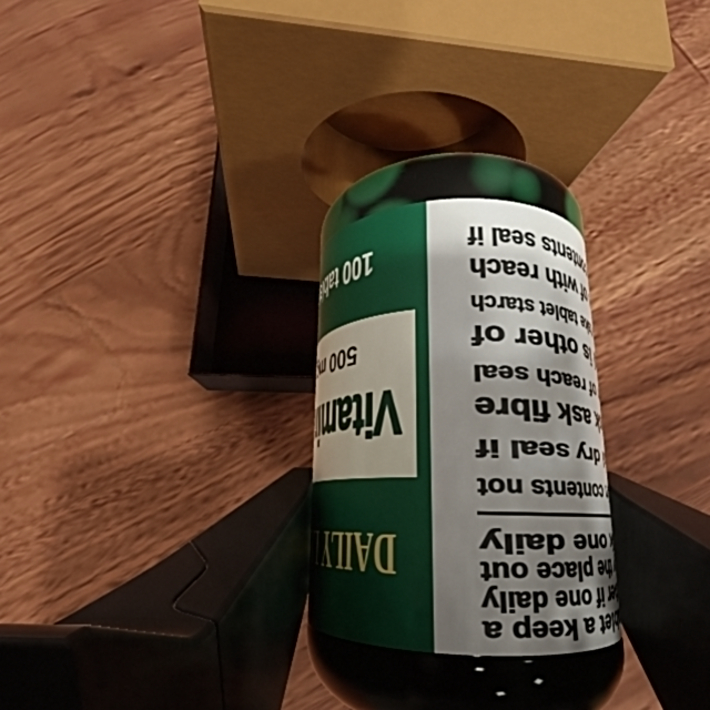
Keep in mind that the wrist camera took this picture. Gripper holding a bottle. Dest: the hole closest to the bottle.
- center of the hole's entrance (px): (411, 170)
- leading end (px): (446, 215)
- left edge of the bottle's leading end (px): (333, 220)
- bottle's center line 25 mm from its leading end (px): (450, 335)
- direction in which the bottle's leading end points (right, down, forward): [0.02, -0.96, 0.27]
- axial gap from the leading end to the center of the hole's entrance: 0.0184 m
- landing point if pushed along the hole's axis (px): (445, 135)
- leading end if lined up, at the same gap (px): (411, 243)
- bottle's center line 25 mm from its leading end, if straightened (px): (448, 335)

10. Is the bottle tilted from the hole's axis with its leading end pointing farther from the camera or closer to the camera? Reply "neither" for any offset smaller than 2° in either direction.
neither

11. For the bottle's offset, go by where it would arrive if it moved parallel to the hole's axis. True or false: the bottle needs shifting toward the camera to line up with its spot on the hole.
False

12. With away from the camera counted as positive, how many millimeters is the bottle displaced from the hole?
-11.6 mm

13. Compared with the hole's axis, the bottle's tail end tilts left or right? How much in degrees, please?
1° right

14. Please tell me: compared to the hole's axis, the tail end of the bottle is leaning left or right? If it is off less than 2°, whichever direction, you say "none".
none
